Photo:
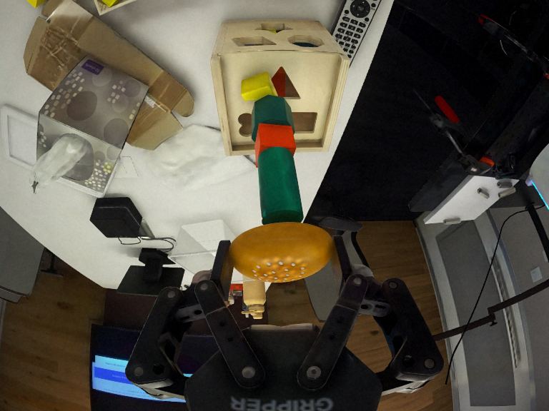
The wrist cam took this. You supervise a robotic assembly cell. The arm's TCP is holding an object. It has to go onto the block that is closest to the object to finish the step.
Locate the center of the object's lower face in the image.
(280, 249)
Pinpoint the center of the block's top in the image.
(282, 220)
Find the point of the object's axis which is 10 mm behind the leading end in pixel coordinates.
(282, 262)
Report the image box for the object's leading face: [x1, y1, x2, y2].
[229, 220, 331, 268]
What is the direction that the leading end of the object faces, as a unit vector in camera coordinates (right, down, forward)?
[-0.07, -0.80, 0.60]
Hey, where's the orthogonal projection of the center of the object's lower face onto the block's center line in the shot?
(285, 246)
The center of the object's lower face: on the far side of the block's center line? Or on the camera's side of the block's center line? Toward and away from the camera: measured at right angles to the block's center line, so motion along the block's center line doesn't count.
Far side
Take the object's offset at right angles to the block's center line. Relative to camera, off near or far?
Far
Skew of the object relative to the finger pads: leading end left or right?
Left
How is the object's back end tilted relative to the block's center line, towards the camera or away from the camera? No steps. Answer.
Towards
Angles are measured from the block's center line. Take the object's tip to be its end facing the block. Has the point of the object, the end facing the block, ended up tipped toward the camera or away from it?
Away from it
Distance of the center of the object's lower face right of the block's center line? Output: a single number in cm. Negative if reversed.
-0.4
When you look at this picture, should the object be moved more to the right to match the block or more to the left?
right
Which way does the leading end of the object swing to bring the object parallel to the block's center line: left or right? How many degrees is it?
0 degrees
